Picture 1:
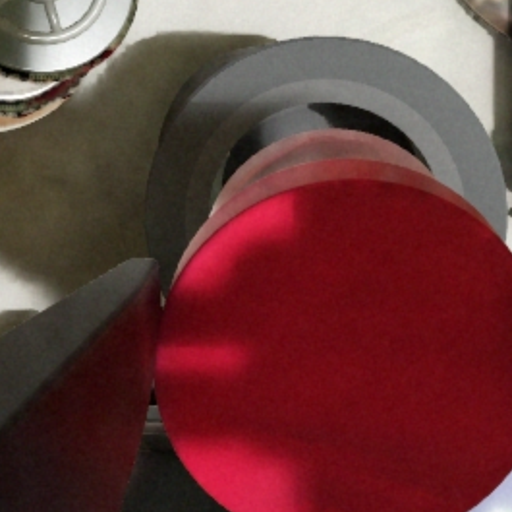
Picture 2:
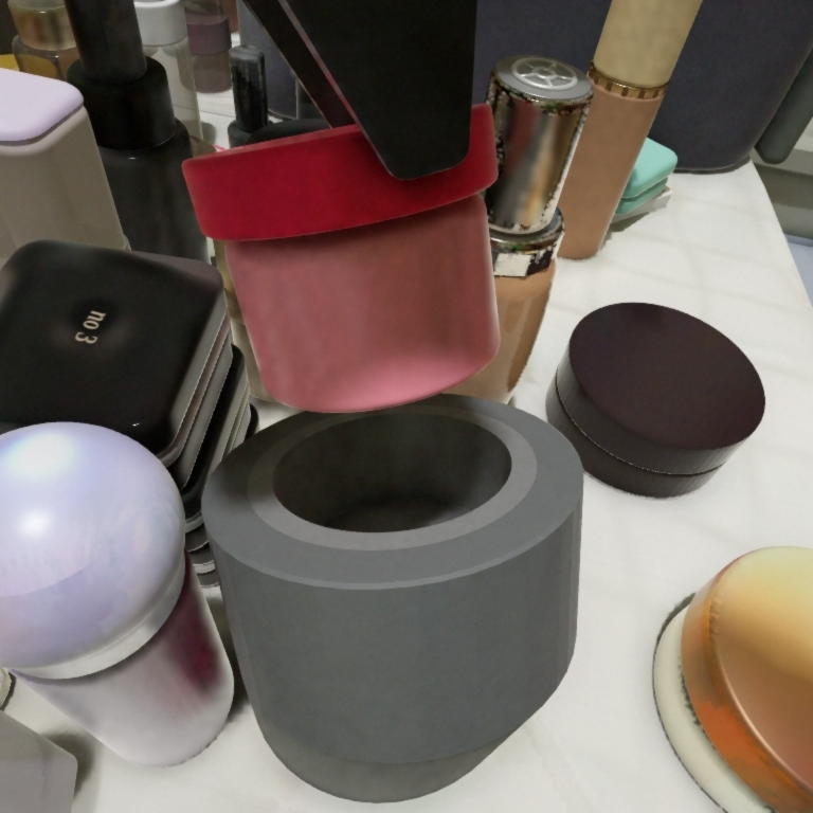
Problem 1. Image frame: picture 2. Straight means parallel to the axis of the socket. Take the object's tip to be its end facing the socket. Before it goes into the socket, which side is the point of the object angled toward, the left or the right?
It's angled toward the right.

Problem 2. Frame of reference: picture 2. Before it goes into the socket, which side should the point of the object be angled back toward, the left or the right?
It should be angled back toward the left.

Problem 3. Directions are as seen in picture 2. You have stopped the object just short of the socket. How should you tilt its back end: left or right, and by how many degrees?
Right, 5.5°

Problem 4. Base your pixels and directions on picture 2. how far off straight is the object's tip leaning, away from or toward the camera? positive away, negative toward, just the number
+2.2°

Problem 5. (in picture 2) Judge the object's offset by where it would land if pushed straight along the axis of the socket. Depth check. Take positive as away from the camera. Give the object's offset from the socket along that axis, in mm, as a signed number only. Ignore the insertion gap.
-0.7
